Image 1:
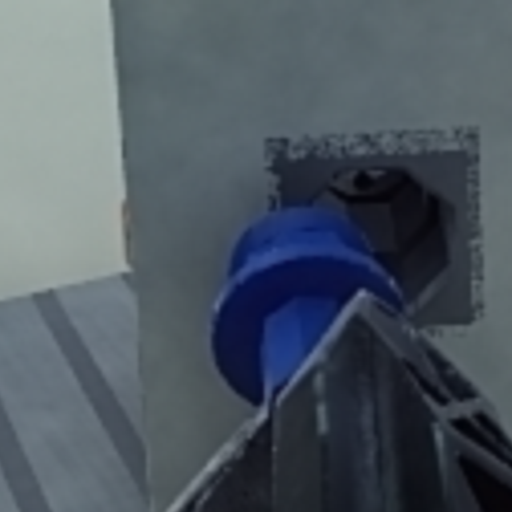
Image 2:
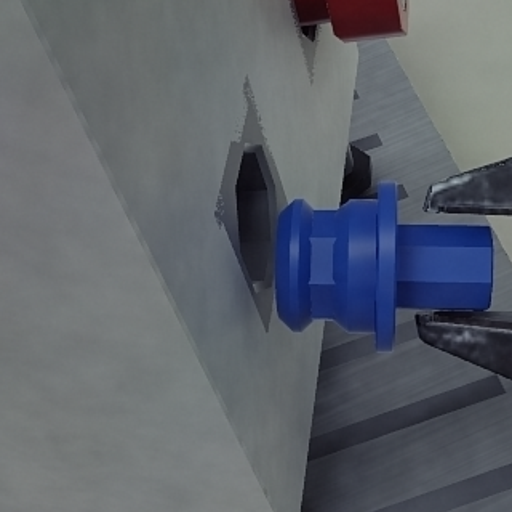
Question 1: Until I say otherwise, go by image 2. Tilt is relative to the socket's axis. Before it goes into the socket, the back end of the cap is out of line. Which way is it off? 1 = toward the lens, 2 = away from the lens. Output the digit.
2
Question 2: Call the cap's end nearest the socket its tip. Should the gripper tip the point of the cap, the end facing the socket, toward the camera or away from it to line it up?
Away from it
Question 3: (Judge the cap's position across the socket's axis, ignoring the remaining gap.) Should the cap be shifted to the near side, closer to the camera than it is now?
No
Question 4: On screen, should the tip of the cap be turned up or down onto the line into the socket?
down
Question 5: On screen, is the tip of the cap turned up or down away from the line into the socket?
up
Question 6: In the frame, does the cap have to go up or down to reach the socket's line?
It has to go up in the frame.
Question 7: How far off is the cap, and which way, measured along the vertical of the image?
7 mm toward the bottom
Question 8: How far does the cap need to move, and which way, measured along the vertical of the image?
7 mm toward the top
